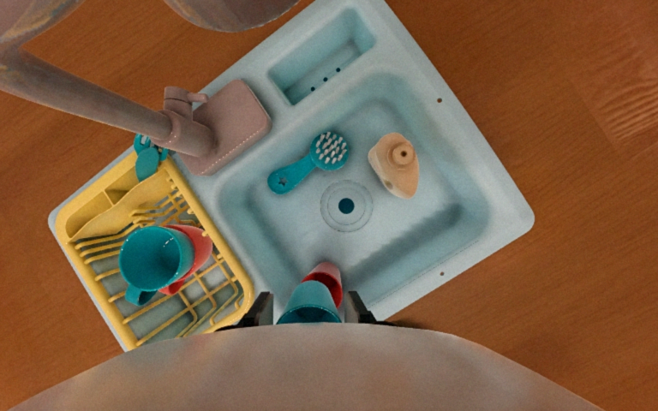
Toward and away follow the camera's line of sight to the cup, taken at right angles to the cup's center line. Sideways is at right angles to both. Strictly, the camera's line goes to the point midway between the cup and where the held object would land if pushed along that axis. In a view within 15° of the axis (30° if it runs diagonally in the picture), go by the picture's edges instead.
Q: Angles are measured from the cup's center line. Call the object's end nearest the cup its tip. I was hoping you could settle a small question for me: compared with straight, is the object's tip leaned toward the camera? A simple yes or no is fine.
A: No

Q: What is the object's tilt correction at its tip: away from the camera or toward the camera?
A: The tip needs 3° toward the camera.

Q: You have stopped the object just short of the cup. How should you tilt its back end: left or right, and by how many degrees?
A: Left, 8°

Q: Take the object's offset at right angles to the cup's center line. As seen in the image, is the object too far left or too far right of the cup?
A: Too far left

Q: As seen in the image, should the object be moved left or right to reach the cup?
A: Right

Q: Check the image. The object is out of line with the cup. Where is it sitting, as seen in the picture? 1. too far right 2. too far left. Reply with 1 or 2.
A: 2

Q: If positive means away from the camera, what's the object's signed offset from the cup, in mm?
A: -9.7 mm

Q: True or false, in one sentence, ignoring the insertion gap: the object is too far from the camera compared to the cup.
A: False, it is not too far from the camera.
